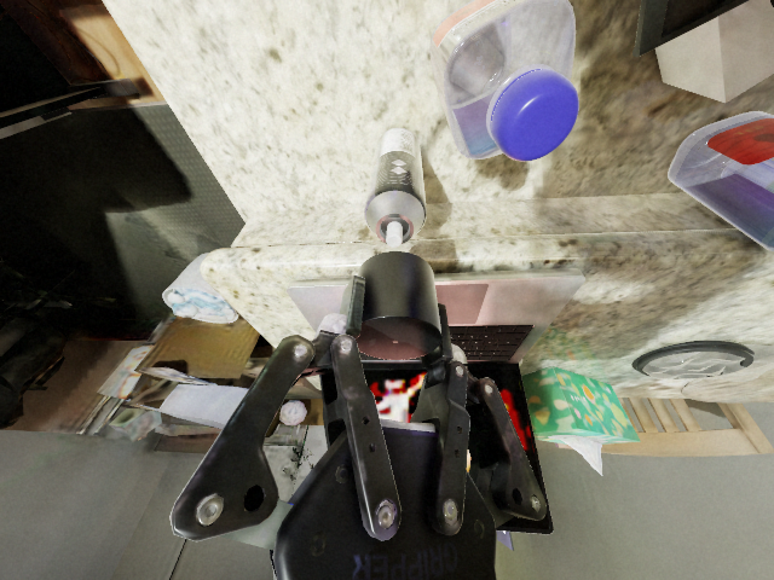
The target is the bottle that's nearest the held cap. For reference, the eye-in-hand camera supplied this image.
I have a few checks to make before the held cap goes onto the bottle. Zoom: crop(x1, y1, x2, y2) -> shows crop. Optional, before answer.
crop(320, 160, 480, 320)
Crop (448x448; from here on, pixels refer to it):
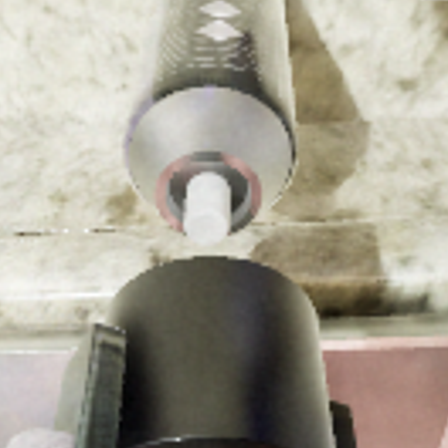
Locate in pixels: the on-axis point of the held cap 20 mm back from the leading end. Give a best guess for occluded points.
[210, 400]
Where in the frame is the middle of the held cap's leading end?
[210, 334]
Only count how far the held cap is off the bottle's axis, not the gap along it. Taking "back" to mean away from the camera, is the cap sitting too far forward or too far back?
too far back
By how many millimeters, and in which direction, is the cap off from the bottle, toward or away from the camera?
6.7 mm away from the camera
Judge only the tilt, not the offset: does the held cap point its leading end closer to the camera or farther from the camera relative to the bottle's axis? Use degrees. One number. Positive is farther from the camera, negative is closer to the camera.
1
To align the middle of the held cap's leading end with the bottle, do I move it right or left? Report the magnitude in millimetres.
1.8 mm left
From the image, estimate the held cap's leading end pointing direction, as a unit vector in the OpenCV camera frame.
[0.02, -0.77, 0.63]
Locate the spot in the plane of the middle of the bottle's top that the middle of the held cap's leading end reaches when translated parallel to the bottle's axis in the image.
[212, 249]
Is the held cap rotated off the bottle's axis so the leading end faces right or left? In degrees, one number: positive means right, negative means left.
-2
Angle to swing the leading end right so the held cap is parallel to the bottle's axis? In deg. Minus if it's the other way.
2
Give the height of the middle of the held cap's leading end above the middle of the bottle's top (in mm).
30.8
